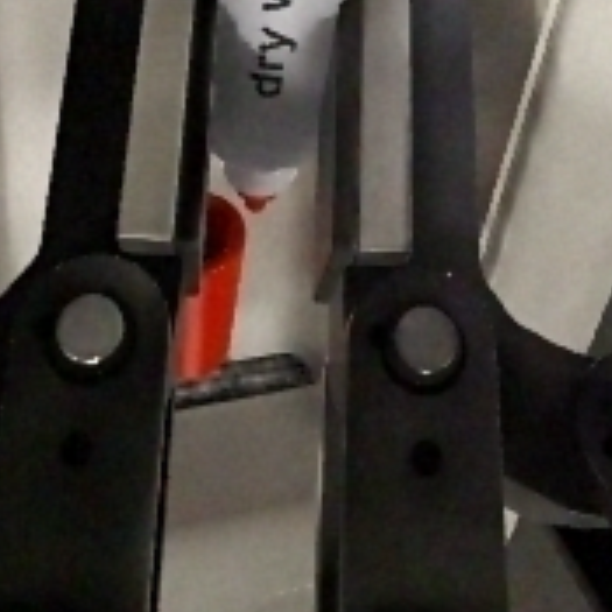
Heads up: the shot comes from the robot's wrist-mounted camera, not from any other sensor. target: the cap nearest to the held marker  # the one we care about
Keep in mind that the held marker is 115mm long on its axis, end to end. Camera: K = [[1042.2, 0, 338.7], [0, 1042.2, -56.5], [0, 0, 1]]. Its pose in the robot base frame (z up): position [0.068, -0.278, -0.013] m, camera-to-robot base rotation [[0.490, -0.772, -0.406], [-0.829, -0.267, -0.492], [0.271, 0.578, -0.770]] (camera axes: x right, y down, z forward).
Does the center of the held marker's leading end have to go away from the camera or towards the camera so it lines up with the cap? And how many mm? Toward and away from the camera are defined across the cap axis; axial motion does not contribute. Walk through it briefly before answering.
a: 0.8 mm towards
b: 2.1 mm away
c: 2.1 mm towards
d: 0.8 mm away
Leading end at (254, 210), cap at (192, 229)
Gap along the axis ≈ 7.1 mm
Pushed straight in, it lands at (252, 242)
Its miss has a component of 11.3 px towards the camera
Scale that way ≈ 5.47 px/mm
Offset = 11.3 / 5.47 = 2.1 mm
=> b
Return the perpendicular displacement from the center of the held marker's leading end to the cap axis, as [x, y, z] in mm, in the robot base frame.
[-3.4, 7.4, -4.0]
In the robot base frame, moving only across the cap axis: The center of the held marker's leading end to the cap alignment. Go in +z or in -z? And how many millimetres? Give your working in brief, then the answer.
Move right ≈ -8.9 mm, along [0.41, -0.89, 0.22]
Move away from the camera ≈ 2.1 mm, along [0.09, -0.21, -0.97]
z: -8.9 × 0.22 + 2.1 × -0.97 = -4.0 mm
=> 4.0 mm -z
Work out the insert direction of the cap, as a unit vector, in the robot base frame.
[-0.91, -0.42, 0.01]
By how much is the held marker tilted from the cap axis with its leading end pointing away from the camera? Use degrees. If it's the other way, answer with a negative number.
12
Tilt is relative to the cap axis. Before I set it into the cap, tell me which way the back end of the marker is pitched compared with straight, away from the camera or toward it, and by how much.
Toward the camera by 12°
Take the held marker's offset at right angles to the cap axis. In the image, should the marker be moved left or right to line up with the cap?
Left
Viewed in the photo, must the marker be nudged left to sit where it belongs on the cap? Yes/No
Yes
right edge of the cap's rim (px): (231, 230)
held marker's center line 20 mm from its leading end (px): (262, 134)
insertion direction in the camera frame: [-0.10, 0.82, 0.57]
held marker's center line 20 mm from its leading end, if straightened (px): (262, 108)
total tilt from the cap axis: 12°
